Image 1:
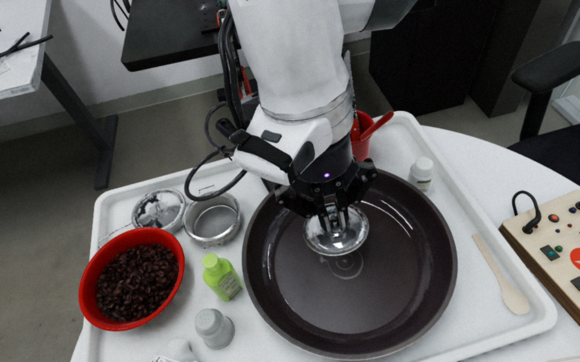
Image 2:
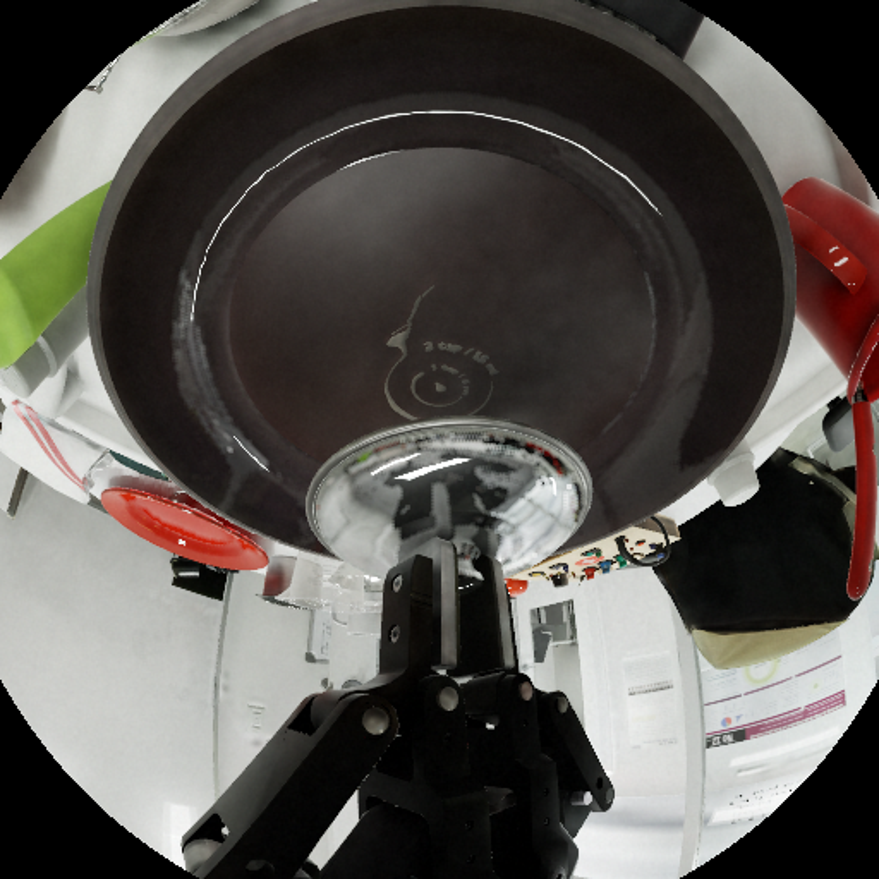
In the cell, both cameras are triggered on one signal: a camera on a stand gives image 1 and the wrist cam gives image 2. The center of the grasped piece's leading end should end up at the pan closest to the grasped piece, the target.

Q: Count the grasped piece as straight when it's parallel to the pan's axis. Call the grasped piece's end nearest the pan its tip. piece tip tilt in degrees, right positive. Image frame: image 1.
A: 7
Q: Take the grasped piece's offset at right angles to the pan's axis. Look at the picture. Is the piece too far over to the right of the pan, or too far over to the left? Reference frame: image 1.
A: left
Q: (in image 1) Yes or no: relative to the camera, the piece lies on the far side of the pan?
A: Yes
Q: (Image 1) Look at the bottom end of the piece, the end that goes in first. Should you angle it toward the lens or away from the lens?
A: away
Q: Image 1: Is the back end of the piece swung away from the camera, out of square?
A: Yes
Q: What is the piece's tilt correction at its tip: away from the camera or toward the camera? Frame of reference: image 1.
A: The tip needs 7° away from the camera.
